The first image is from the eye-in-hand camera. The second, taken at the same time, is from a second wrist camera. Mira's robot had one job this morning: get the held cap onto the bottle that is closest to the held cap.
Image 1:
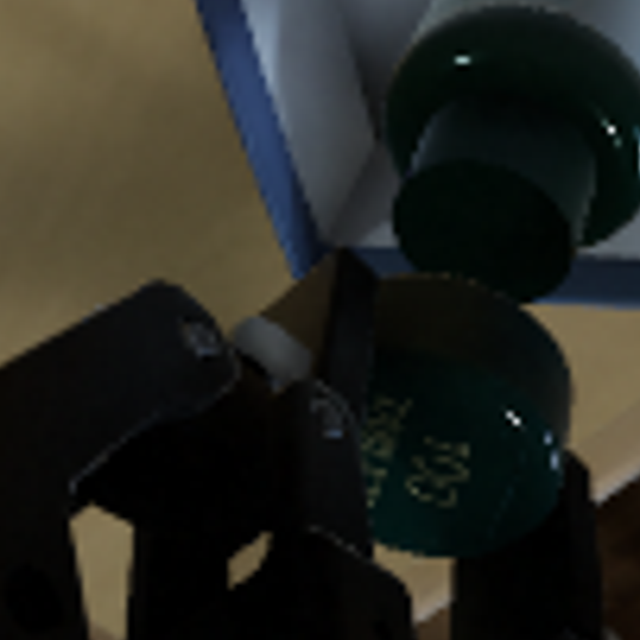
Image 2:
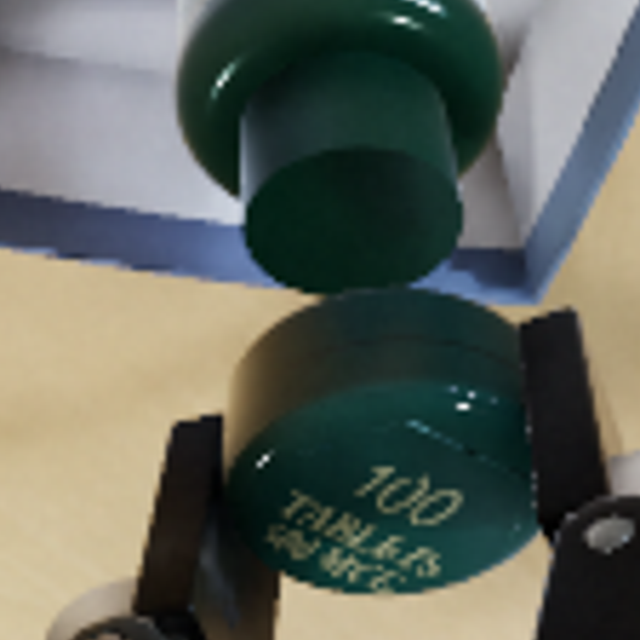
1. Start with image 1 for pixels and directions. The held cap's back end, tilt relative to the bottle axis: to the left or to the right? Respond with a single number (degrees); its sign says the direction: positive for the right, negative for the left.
+3.4

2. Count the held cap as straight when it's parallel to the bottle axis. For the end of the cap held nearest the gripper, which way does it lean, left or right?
right

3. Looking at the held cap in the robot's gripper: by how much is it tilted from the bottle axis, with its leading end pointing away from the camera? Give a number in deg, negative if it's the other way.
+4.2

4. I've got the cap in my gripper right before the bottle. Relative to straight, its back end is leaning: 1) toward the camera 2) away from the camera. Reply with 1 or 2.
1

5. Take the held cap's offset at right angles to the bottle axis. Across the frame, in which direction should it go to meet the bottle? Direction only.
left
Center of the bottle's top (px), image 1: (481, 235)
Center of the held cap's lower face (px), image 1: (440, 375)
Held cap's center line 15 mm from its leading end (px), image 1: (419, 450)
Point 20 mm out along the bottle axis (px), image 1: (448, 319)
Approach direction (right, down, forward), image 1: [0.29, -0.54, 0.79]
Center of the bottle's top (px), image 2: (353, 227)
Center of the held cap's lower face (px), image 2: (385, 396)
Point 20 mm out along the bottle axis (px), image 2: (365, 339)
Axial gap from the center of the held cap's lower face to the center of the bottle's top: 30.3 mm
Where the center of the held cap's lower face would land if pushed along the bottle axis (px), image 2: (364, 221)
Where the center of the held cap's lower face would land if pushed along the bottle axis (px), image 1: (490, 242)

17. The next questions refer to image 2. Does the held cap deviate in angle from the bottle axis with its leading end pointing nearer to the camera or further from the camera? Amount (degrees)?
Further, 5.4°
